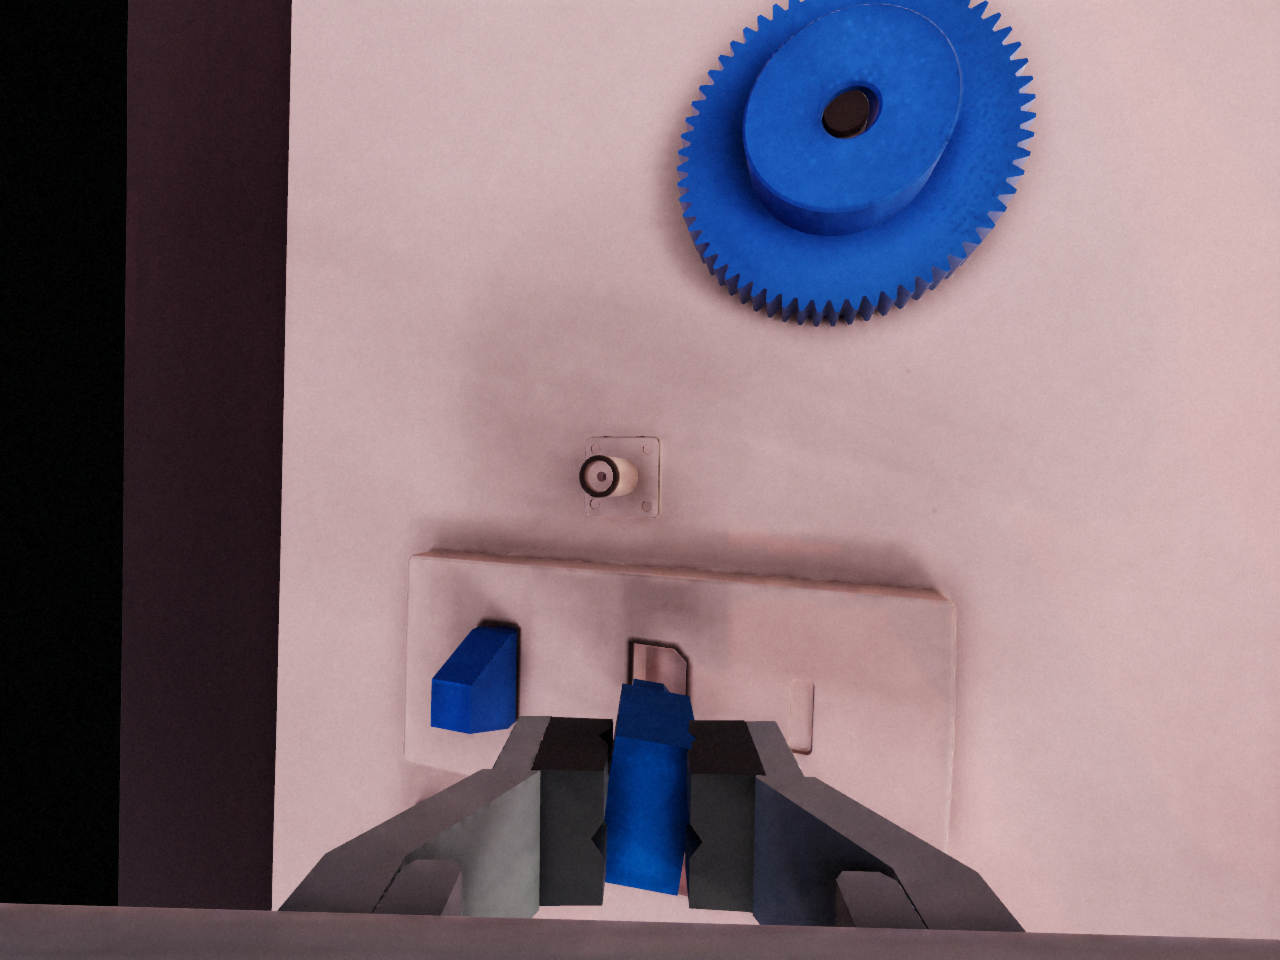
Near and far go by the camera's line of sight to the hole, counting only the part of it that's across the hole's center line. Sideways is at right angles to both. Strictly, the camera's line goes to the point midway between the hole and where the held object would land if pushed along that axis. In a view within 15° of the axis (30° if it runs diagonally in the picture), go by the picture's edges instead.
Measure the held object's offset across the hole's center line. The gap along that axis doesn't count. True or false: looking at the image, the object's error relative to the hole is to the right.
True

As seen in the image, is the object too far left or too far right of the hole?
Too far right

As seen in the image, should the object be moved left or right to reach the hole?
Left

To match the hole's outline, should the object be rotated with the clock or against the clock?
against

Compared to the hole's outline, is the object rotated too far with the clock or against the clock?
with

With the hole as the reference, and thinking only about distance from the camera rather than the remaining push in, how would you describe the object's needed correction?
Closer to the camera

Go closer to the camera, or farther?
Closer.

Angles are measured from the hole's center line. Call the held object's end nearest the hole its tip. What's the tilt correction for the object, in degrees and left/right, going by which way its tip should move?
14° right

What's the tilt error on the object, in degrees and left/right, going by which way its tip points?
14° left

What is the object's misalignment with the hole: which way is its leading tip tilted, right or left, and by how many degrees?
Left, 14 degrees

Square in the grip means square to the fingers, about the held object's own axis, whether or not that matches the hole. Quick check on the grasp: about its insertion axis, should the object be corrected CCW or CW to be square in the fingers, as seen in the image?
CCW

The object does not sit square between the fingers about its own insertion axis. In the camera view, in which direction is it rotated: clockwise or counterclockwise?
Clockwise

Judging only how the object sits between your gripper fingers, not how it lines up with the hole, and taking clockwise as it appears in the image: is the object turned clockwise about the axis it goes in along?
Yes
